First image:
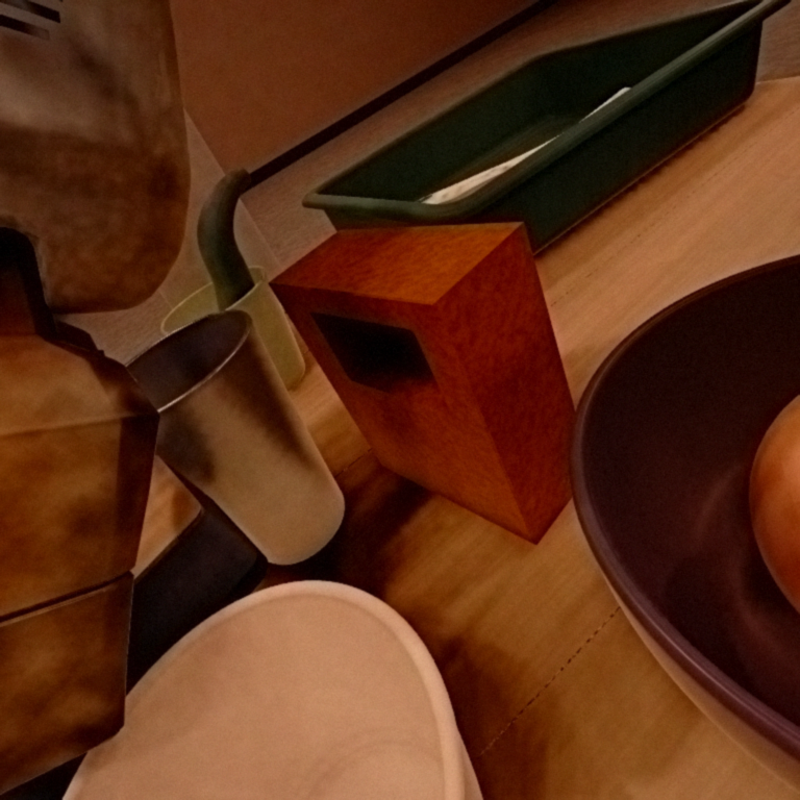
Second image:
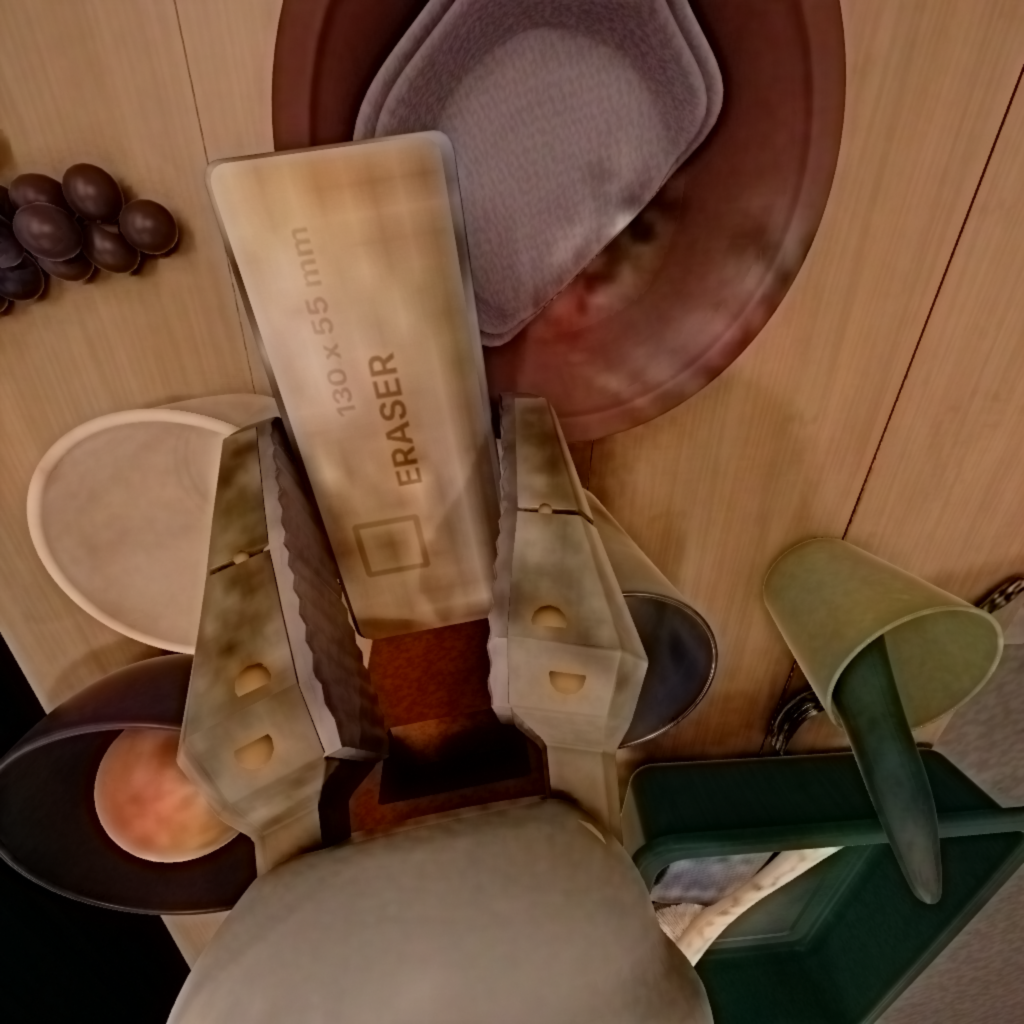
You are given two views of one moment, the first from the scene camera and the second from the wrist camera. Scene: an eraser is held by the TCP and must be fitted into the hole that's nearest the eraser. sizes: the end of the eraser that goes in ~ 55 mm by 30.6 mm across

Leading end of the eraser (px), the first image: [209, 503]
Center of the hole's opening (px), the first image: [375, 359]
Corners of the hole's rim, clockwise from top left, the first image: [309, 311], [412, 330], [452, 414], [350, 380]
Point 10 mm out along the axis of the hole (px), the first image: [356, 377]
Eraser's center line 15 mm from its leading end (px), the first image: [173, 540]
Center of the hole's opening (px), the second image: [454, 750]
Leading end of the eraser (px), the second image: [443, 601]
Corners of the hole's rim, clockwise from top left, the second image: [387, 728], [520, 702], [531, 774], [377, 805]
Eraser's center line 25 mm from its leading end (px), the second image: [428, 538]
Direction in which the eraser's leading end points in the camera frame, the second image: [0.14, 0.91, 0.40]
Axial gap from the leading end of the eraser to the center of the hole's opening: 7.2 cm
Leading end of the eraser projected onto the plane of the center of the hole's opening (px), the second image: [479, 735]
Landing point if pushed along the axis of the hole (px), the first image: [363, 364]
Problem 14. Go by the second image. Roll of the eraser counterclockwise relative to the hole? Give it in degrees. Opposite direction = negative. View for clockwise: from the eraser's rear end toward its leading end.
+1.3
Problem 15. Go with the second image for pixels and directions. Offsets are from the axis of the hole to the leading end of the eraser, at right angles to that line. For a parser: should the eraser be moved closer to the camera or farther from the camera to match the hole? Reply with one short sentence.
It should be moved closer to the camera.
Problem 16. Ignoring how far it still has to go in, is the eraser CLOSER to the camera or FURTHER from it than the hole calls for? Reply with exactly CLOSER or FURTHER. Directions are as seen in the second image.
FURTHER
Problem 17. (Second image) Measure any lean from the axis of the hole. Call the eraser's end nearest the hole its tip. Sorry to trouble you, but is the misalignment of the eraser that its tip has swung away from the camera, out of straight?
No
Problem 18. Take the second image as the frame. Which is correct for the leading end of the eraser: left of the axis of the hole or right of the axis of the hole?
Right
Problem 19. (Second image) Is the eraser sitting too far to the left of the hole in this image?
No
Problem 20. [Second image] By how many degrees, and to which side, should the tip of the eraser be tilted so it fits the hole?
1.7° to the right
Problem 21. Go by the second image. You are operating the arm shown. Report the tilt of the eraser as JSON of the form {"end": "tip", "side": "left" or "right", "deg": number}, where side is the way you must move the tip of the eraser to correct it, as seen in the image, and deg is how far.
{"end": "tip", "side": "right", "deg": 1.7}
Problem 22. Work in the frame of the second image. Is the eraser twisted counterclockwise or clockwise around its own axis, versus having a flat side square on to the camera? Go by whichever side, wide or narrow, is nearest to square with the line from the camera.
Clockwise
